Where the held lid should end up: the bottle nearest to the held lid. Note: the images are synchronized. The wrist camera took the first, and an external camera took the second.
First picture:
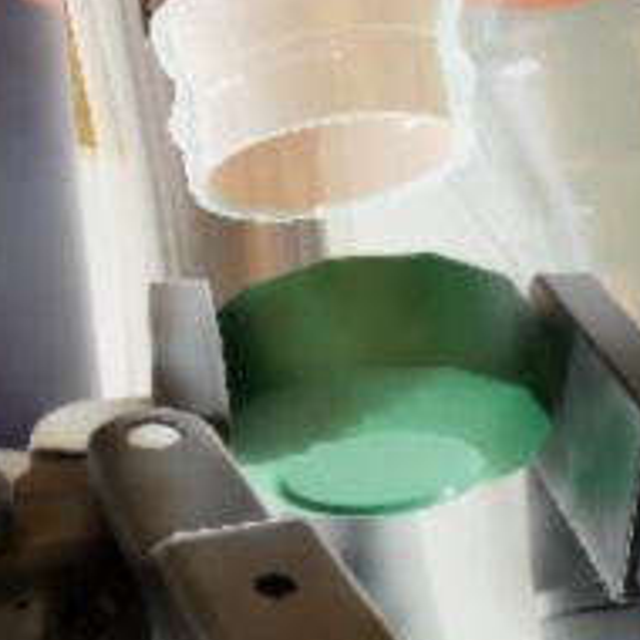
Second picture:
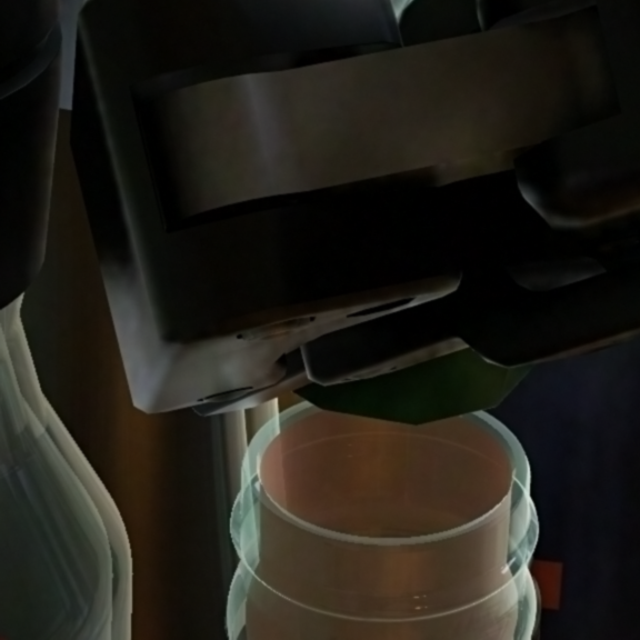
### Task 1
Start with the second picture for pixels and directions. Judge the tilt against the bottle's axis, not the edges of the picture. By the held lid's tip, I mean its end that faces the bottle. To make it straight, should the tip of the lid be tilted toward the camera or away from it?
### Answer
The tip should be tilted 11° toward the camera.

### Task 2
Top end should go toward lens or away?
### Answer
away

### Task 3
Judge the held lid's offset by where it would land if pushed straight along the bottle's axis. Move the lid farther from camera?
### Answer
No

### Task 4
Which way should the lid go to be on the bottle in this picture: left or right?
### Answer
right

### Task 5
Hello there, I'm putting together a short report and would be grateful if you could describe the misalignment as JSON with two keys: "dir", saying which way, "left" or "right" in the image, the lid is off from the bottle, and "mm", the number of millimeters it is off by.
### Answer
{"dir": "left", "mm": 2.2}

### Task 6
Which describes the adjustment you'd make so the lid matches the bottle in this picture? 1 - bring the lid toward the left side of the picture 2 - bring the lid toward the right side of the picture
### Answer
2

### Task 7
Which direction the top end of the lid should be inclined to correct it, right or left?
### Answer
It should be inclined to the left.

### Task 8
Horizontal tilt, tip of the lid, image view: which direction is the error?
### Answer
Left

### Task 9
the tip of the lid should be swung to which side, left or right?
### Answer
right
